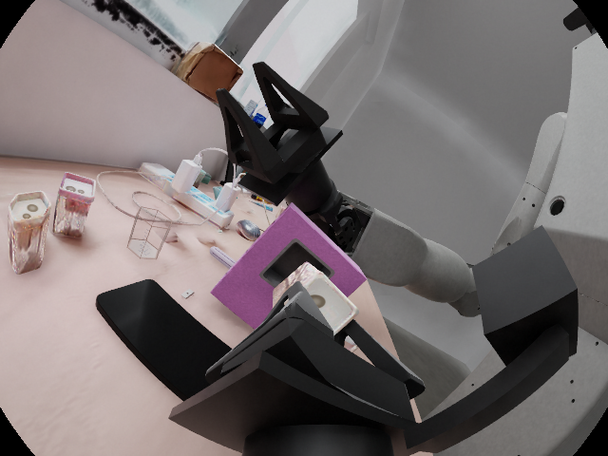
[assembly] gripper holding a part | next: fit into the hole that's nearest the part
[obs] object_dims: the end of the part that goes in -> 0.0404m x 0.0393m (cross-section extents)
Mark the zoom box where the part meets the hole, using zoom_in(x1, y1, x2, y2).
zoom_in(220, 190, 380, 350)
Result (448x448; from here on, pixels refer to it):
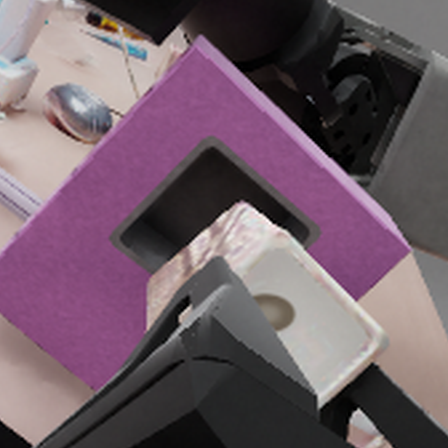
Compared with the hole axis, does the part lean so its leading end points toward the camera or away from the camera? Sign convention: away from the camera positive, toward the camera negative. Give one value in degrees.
+6
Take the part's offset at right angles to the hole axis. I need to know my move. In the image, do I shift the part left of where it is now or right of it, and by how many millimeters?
Left of it, 6.3 mm
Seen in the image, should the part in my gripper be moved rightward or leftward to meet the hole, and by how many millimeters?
Leftward, 6.3 mm
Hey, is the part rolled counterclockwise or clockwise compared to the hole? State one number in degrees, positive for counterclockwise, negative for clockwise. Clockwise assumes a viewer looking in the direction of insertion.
-6
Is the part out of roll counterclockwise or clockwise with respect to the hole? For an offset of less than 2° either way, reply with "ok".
Clockwise
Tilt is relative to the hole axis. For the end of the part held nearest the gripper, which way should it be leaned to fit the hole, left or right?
left
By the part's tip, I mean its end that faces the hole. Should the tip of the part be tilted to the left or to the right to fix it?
The tip should be tilted to the right.
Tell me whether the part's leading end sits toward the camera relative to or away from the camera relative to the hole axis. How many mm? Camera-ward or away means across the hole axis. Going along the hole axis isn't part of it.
4.1 mm away
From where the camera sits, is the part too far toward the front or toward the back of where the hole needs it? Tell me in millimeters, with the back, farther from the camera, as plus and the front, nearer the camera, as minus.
+4.1 mm
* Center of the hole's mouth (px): [214, 236]
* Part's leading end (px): [235, 282]
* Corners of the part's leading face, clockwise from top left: [145, 280], [244, 194], [321, 281], [227, 363]
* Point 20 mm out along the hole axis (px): [214, 261]
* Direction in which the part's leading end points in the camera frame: [-0.18, -0.08, 0.98]
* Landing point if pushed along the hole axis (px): [234, 248]
